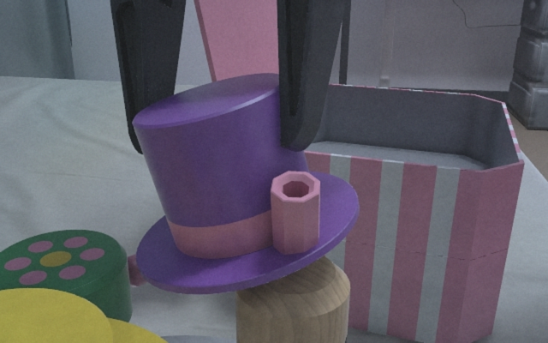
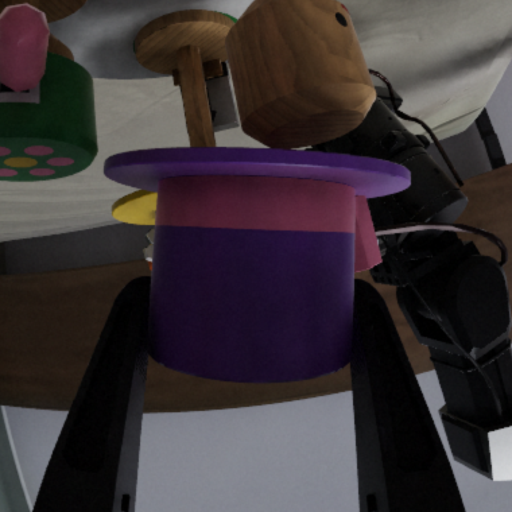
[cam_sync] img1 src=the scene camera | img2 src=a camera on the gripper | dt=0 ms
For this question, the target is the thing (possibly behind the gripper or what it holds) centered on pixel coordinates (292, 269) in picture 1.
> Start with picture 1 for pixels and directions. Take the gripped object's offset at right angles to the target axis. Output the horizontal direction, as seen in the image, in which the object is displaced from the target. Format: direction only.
left
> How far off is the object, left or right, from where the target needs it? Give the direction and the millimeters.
15.0 mm left
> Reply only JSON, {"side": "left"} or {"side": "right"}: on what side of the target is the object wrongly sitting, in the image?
{"side": "left"}
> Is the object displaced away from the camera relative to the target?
Yes
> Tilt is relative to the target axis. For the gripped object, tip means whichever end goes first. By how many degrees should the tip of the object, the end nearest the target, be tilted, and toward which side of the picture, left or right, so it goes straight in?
15° to the left
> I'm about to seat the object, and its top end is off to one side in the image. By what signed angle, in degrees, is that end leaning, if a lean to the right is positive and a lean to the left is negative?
-15°
